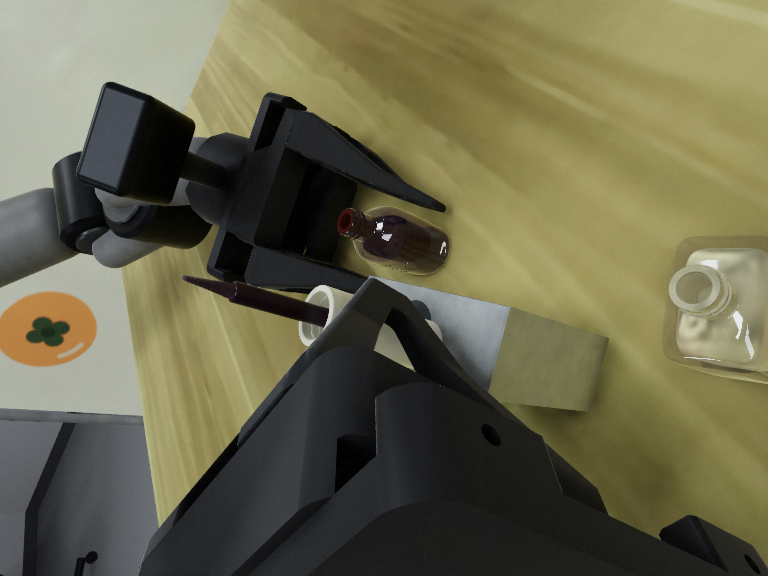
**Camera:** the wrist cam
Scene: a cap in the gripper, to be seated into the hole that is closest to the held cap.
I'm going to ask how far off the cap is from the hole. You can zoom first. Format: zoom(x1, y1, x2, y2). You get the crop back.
zoom(320, 220, 590, 490)
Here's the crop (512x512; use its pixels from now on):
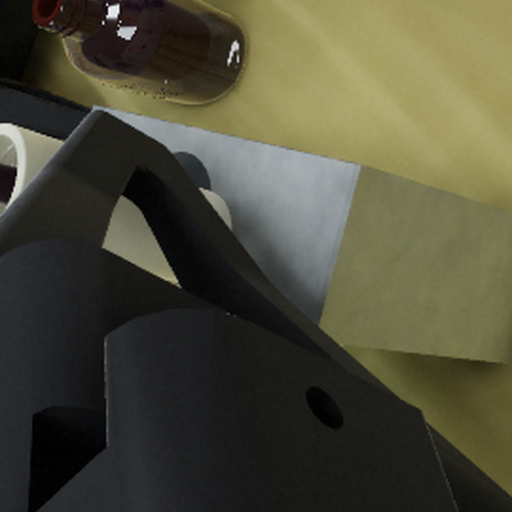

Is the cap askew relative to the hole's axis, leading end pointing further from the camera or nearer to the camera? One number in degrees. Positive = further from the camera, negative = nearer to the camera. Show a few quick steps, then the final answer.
Leading end at (198, 237)
30 mm back along its center line: (51, 197)
If it were straight, that would be at (56, 209)
The difference has a component of 7.6 px further from the camera
At about 4.1 px/mm, that's 7.6 / 4.1 = 1.9 mm
Its rear end leans asin(1.9 / 30) = 4° that way, so its leading end points nearer to the camera
So: -4

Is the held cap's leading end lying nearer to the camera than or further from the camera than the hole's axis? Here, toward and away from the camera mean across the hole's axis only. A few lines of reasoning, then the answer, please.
Leading end at (198, 237), hole at (174, 201)
Gap along the axis ≈ 1.6 mm
Pushed straight in, it lands at (205, 239)
Its miss has a component of 37.9 px nearer to the camera
Scale that way ≈ 4.16 px/mm
Offset = 37.9 / 4.16 = 9.1 mm
So: nearer

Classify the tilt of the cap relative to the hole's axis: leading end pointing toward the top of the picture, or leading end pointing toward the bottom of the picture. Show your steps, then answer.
Leading end at (198, 237)
30 mm back along its center line: (51, 197)
If it were straight, that would be at (56, 209)
The difference has a component of 10.5 px toward the top of the picture
At about 6.85 px/mm, that's 10.5 / 6.85 = 1.5 mm
Its rear end leans asin(1.5 / 30) = 3° that way, so its leading end points toward the bottom of the picture
So: down
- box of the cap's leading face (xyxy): [166, 191, 233, 285]
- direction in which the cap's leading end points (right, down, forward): [0.77, 0.26, 0.58]
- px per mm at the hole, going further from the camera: 4.0
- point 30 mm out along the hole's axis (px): (36, 169)
